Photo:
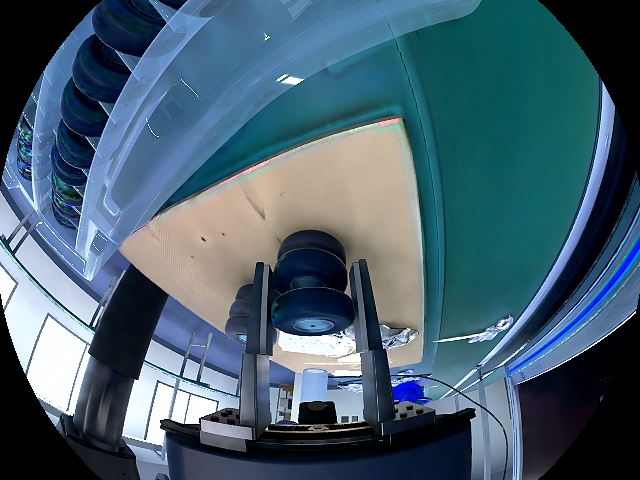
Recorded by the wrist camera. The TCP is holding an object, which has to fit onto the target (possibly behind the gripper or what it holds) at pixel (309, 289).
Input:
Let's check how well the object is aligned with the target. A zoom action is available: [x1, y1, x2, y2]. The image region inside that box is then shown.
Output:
[250, 210, 410, 370]
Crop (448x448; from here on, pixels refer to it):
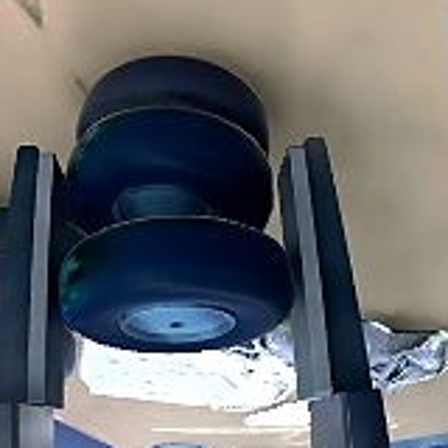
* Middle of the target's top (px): (165, 223)
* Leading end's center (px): (175, 259)
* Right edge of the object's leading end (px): (278, 257)
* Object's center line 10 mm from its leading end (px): (176, 307)
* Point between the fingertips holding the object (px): (172, 166)
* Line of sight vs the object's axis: 66°
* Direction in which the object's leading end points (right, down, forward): [-0.05, -0.76, 0.65]
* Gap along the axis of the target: 9.2 mm
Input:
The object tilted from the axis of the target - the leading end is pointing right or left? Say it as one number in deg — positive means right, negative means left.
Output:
-7
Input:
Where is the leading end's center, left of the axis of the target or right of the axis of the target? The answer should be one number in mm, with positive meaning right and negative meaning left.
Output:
+2.5
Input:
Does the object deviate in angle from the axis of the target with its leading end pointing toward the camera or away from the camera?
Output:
Toward
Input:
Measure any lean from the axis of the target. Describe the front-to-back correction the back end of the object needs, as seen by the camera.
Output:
Leaning toward the camera
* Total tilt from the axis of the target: 8°
